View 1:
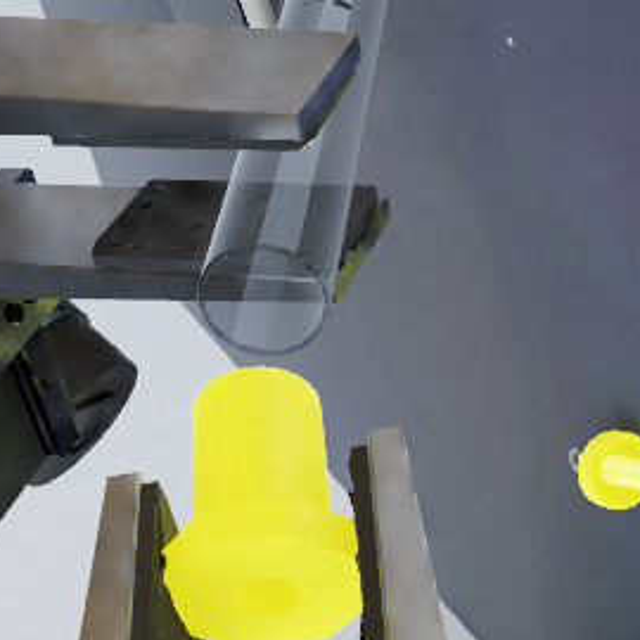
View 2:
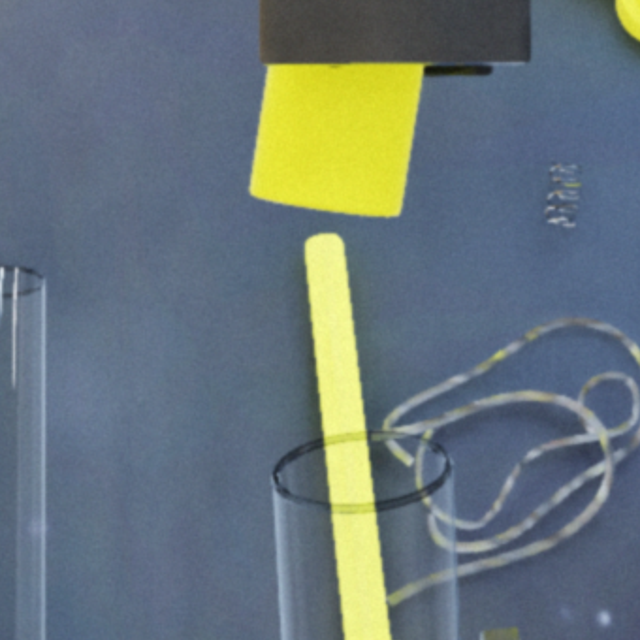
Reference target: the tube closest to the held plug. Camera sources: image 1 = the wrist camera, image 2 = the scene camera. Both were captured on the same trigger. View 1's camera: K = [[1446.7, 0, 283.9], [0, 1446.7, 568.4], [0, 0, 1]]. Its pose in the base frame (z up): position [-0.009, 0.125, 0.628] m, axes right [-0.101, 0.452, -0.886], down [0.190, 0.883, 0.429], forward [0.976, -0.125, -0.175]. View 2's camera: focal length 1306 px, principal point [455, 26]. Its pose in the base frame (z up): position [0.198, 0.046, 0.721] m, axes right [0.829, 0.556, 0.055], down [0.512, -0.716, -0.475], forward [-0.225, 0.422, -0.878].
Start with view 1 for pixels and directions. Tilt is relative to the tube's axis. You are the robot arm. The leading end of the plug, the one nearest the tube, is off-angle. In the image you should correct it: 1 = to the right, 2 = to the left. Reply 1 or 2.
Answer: 1
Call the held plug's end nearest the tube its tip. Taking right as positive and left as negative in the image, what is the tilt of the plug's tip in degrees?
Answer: -13°
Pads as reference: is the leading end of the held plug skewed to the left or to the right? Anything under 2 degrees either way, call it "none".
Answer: none
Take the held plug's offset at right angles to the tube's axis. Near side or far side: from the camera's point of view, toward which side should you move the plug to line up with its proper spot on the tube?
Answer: Far side
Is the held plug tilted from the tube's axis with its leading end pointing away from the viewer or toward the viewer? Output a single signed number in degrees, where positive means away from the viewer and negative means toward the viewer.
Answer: -7
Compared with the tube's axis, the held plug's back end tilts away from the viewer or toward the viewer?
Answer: away
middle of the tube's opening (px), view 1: [263, 302]
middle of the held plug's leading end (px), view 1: [256, 408]
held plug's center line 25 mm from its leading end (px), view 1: [266, 572]
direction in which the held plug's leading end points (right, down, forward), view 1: [-0.06, -0.82, 0.57]
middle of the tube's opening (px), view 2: [362, 466]
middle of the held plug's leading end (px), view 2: [324, 205]
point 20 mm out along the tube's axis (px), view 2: [352, 278]
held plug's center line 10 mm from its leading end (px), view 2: [339, 111]
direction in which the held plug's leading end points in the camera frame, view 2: [-0.15, 0.99, -0.09]
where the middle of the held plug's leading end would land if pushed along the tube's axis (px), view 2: [337, 453]
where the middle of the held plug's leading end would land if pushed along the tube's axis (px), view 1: [285, 285]
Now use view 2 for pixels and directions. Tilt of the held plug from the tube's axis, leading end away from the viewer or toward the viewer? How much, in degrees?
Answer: toward, 9 degrees
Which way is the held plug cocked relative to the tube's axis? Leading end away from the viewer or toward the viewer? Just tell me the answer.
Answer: toward
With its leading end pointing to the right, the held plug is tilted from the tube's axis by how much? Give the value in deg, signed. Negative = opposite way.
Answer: -12
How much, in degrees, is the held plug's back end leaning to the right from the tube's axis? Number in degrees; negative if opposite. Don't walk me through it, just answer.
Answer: +12
